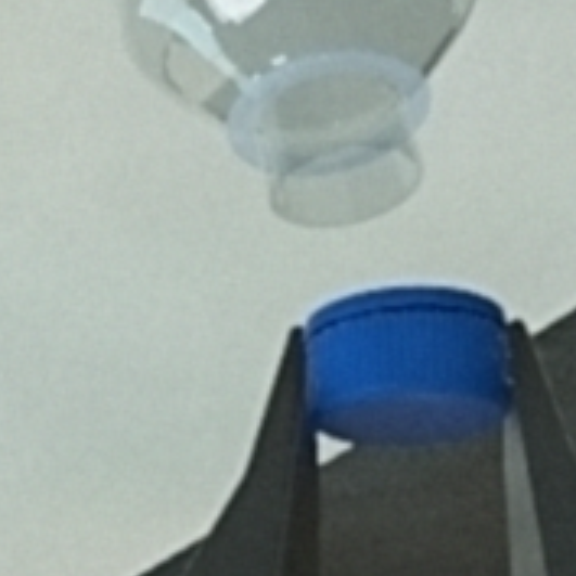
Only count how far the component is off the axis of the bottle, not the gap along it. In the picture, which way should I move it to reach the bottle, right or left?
left

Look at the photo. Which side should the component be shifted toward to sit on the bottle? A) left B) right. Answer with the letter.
A

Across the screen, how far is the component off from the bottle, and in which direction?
3.5 mm to the right

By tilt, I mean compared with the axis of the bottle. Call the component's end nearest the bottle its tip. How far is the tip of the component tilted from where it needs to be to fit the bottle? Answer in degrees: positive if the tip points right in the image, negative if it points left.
+10°

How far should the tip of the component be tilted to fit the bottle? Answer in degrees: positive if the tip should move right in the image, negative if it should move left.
-10°

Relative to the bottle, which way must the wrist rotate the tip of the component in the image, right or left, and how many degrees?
Left, 10 degrees

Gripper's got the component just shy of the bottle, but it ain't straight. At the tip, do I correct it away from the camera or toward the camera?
Away

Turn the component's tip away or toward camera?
away

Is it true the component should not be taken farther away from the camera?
Yes

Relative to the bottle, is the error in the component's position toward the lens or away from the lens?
Away from the lens

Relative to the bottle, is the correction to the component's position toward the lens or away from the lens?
Toward the lens
